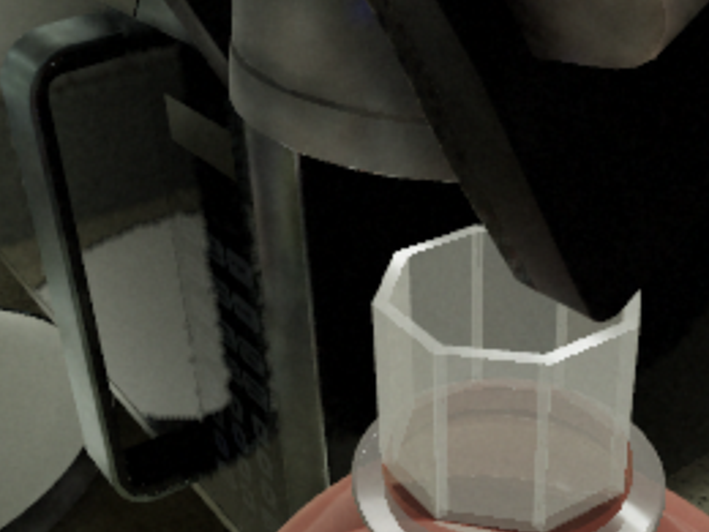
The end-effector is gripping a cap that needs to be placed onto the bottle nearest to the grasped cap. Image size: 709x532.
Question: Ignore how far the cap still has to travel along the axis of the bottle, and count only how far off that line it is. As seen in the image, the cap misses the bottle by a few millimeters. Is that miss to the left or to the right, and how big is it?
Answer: To the left, 7 mm
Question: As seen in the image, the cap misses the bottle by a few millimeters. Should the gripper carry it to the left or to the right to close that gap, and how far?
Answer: To the right, 7 mm
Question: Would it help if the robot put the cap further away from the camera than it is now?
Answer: Yes
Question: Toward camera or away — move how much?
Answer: 7 mm away from the camera.
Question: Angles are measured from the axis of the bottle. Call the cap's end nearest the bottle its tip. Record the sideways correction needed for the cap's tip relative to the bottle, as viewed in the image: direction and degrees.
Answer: Right, 7°
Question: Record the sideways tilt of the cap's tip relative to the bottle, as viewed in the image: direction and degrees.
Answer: Left, 7°
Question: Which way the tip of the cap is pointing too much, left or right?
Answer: It points too much to the left.
